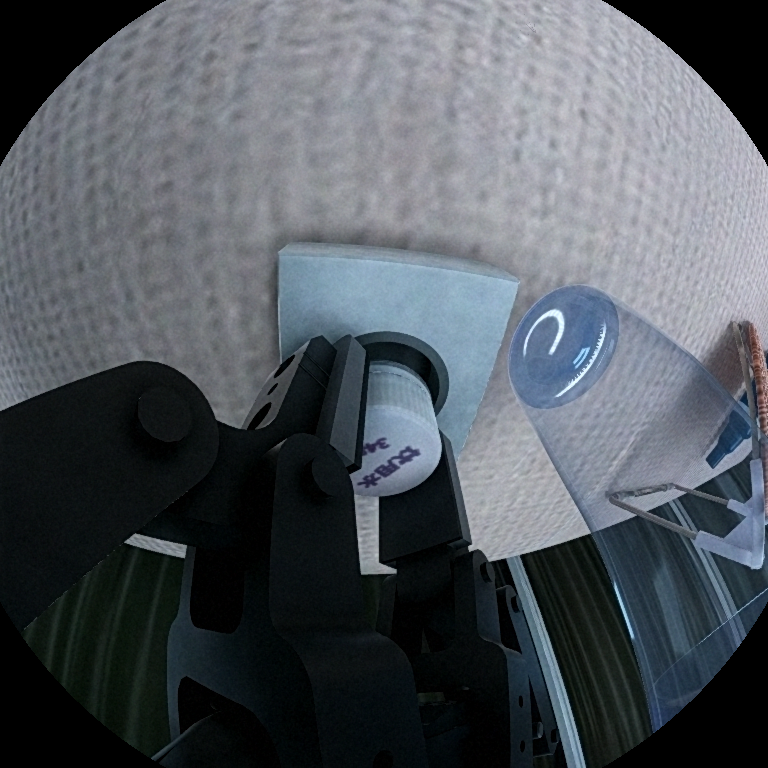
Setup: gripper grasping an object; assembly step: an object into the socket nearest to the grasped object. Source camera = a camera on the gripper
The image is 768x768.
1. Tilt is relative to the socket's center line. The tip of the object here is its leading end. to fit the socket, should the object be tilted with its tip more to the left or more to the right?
left

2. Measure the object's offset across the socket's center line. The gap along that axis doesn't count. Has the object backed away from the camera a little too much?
Yes

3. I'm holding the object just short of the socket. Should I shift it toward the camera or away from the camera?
I should shift it toward the camera.

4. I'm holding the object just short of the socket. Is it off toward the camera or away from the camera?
It's off away from the camera.

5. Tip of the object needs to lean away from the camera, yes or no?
No

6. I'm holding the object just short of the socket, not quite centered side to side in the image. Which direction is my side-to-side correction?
Rightward.

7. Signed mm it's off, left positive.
2.4 mm
